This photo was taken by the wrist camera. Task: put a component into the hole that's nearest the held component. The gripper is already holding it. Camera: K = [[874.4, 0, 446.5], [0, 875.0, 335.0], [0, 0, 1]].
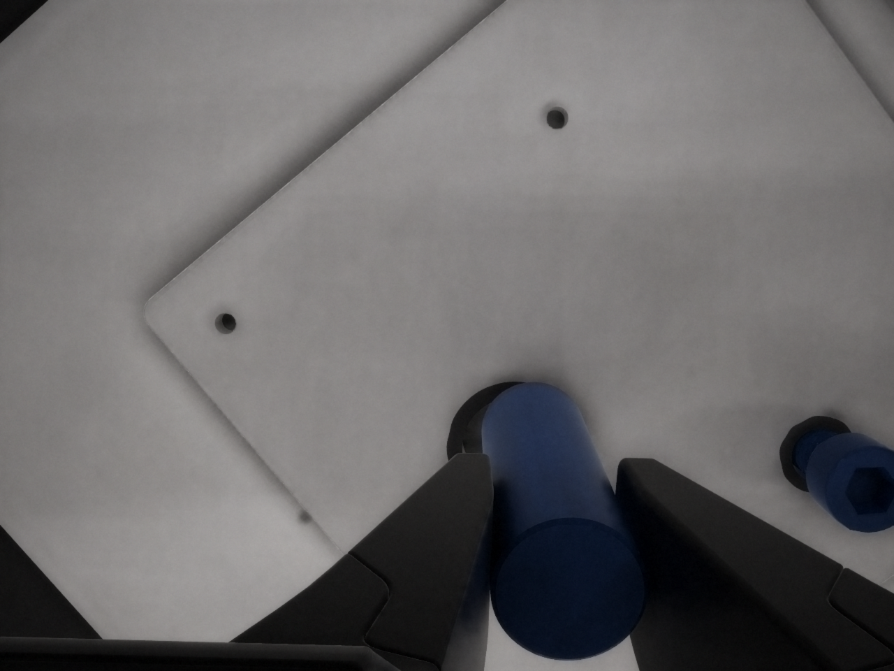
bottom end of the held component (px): [532, 430]
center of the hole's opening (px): [513, 447]
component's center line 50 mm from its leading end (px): [573, 590]
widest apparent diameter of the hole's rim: 103 px
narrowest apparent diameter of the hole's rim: 99 px
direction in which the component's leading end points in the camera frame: [0.01, -0.22, 0.98]
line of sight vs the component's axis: 19 deg
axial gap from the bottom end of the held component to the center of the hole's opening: 0.39 cm
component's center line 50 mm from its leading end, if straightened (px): [571, 553]
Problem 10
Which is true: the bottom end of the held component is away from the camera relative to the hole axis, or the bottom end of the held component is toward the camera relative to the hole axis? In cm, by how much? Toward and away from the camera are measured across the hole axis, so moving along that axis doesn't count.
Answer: toward, 0.31 cm
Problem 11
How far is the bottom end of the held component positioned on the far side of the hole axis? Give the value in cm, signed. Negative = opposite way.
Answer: -0.31
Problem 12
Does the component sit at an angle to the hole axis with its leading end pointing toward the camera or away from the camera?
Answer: toward
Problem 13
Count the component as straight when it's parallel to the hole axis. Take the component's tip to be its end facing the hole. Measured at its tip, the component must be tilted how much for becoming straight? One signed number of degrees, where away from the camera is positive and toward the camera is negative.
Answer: +5°
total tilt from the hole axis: 5 deg
